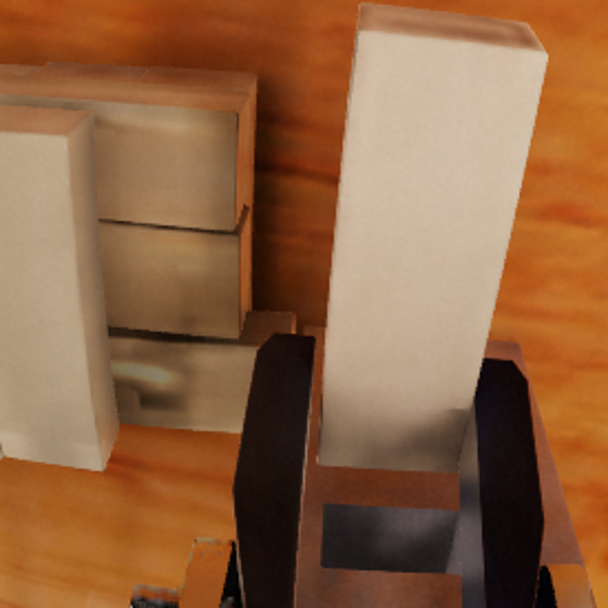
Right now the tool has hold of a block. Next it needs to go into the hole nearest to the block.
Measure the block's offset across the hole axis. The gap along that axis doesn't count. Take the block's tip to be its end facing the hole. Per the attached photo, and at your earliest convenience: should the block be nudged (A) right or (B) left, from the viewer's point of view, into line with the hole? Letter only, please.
A
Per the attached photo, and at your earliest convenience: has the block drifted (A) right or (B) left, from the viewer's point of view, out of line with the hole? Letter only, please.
B
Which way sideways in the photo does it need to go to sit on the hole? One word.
right
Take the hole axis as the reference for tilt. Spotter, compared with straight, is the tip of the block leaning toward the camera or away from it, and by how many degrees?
Away from the camera, 4.8°
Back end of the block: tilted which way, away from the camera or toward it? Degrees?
Toward the camera, 4.8°
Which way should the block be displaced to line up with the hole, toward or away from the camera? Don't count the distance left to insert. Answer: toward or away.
toward
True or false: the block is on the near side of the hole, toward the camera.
False
